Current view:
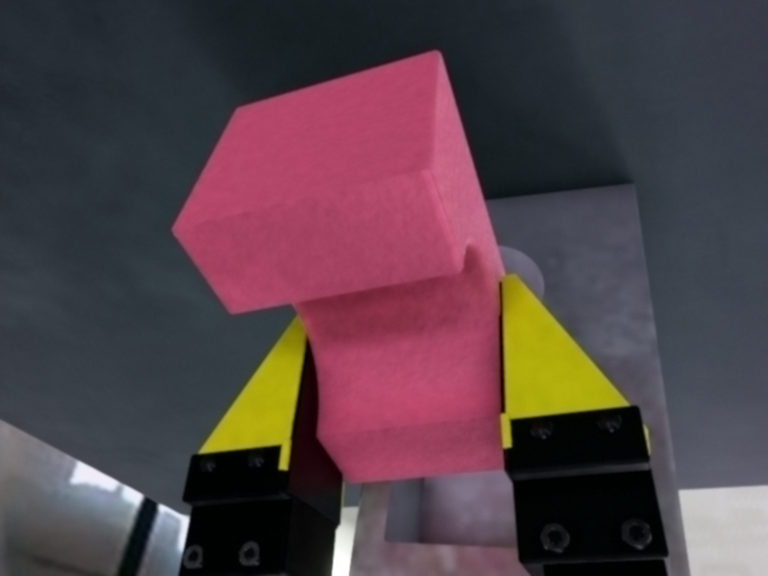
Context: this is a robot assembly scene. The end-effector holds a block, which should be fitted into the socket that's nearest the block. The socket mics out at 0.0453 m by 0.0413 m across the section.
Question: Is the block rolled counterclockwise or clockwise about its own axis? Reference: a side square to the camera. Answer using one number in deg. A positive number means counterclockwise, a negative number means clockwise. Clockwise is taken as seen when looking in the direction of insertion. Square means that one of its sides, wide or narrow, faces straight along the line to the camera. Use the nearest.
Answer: -22
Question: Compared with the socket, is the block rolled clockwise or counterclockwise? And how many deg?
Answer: Counterclockwise, 5°
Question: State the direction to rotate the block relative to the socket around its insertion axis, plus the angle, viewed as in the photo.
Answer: clockwise, 5°
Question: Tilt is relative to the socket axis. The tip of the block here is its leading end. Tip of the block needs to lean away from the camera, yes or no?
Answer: Yes
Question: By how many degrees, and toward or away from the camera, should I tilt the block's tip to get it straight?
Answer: 8 degrees, away from the camera.
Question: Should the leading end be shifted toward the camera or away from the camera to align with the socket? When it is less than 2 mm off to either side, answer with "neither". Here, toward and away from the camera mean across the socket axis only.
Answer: Toward
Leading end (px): (439, 404)
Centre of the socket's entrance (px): (471, 469)
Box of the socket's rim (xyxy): [383, 401, 557, 550]
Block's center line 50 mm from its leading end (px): (368, 252)
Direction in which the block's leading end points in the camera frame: [0.33, 0.70, 0.63]
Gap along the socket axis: 33 mm
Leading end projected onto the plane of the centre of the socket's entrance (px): (465, 461)
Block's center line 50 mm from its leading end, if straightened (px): (379, 275)
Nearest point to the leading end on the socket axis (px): (445, 413)
